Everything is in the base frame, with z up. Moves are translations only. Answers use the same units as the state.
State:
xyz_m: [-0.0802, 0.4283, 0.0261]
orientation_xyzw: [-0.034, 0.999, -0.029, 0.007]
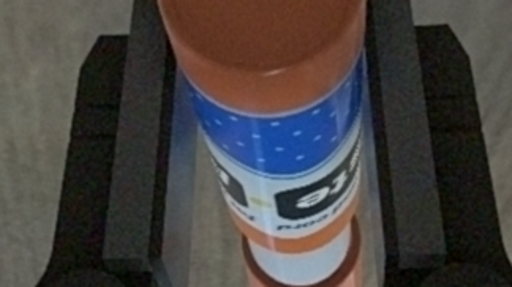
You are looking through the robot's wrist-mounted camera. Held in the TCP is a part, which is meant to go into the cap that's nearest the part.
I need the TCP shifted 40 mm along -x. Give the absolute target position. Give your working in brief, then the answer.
Now at [-0.0802, 0.4283, 0.0261]
Move by [-0.0400, 0.0000, 0.0000]
x: -0.0802 - 0.0400 = -0.1202
y: 0.4283 + 0.0000 = 0.4283
z: 0.0261 + 0.0000 = 0.0261
Answer: [-0.1202, 0.4283, 0.0261]
